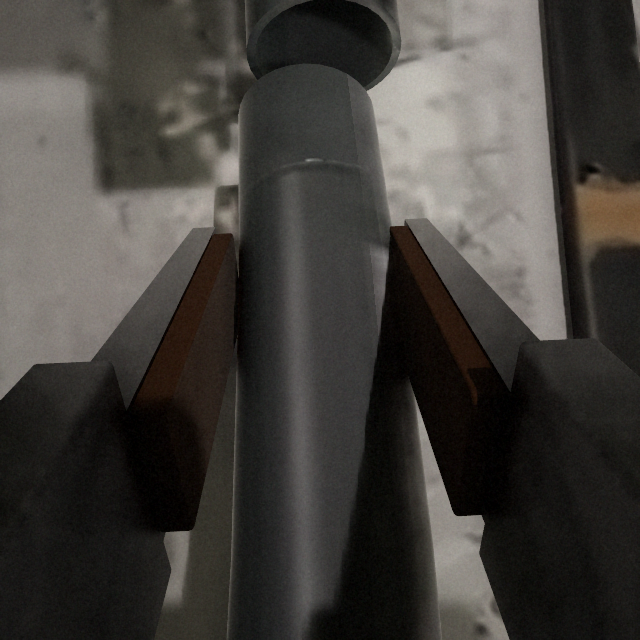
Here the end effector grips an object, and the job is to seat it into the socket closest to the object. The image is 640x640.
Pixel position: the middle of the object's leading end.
(306, 123)
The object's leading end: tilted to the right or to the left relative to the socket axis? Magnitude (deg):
right, 1°
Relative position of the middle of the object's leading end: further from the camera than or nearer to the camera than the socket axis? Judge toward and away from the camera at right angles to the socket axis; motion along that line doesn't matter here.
nearer
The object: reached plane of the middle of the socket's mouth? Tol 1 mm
no
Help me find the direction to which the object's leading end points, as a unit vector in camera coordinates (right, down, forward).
[-0.04, -0.91, 0.40]
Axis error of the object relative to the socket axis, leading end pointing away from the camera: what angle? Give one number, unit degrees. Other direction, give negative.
14
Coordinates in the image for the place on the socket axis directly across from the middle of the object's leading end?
(329, 133)
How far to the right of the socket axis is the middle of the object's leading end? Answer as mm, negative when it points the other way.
-4
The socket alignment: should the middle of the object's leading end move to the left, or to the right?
right
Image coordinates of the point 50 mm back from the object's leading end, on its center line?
(316, 361)
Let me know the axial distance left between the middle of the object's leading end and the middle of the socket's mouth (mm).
19 mm
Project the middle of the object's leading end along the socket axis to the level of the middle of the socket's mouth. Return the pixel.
(301, 40)
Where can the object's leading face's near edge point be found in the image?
(301, 63)
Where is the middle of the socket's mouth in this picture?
(323, 53)
